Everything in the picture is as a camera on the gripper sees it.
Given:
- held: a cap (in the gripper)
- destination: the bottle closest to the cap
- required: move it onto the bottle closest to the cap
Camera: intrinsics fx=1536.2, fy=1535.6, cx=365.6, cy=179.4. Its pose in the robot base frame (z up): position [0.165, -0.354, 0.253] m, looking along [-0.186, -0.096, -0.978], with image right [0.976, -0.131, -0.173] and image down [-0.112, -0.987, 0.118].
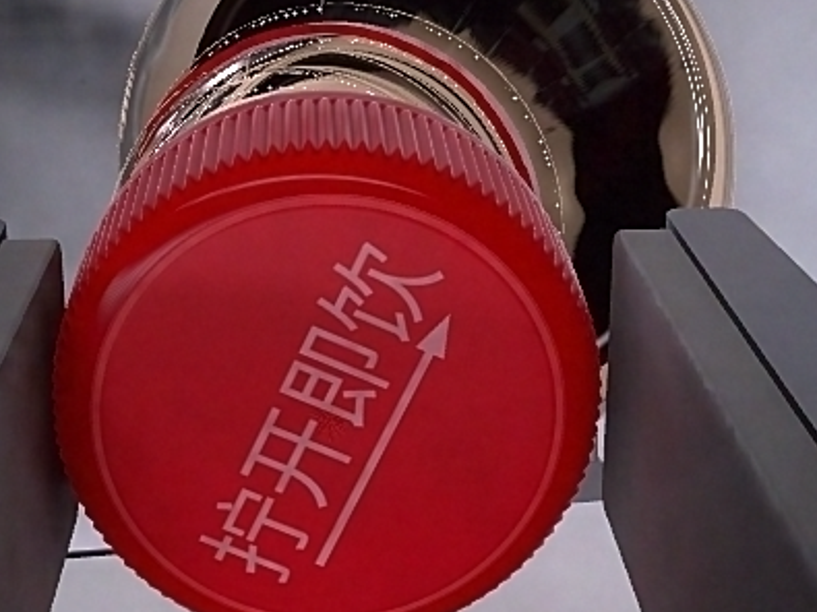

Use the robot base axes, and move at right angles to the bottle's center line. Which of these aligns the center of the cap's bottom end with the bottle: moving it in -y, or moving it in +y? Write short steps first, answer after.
Move right ≈ -3.2 mm, along [0.99, -0.13, 0.00]
Move down in the image ≈ -2.9 mm, along [-0.13, -0.99, 0.00]
y: -3.2 × -0.13 + -2.9 × -0.99 = 3.3 mm
Answer: +y

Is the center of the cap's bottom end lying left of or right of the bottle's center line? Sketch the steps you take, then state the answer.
Leading end at (325, 326), bottle at (289, 265)
Gap along the axis ≈ 4.5 mm
Pushed straight on, it lands at (340, 311)
Its miss has a component of 50.3 px right
Scale that way ≈ 15.51 px/mm
Offset = 50.3 / 15.51 = 3.2 mm
Answer: right

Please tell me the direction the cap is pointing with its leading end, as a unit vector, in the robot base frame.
[-0.18, 0.21, -0.96]

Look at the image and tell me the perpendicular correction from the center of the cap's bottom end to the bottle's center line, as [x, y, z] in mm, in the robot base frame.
[-2.8, 3.3, 0.0]

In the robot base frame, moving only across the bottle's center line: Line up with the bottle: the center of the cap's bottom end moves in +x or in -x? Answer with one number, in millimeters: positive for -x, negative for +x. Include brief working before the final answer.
Move right ≈ -3.2 mm, along [0.99, -0.13, 0.00]
Move down in the image ≈ -2.9 mm, along [-0.13, -0.99, 0.00]
x: -3.2 × 0.99 + -2.9 × -0.13 = -2.8 mm
Answer: 2.8

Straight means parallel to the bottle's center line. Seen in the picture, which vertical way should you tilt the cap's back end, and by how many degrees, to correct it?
Up, 11°

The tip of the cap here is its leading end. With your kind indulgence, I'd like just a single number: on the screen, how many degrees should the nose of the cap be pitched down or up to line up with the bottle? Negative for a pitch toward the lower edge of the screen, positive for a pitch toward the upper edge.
-11°

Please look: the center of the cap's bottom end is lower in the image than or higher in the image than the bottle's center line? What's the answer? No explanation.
lower

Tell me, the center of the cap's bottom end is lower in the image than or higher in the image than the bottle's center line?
lower

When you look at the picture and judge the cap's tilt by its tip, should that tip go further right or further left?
The tip should go further right.
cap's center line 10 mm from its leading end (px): (328, 399)
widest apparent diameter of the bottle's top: 396 px
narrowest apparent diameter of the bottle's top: 380 px
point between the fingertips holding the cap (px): (339, 372)
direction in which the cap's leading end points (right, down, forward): [-0.04, -0.30, 0.95]
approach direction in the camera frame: [0.17, -0.12, 0.98]
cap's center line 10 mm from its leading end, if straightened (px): (289, 366)
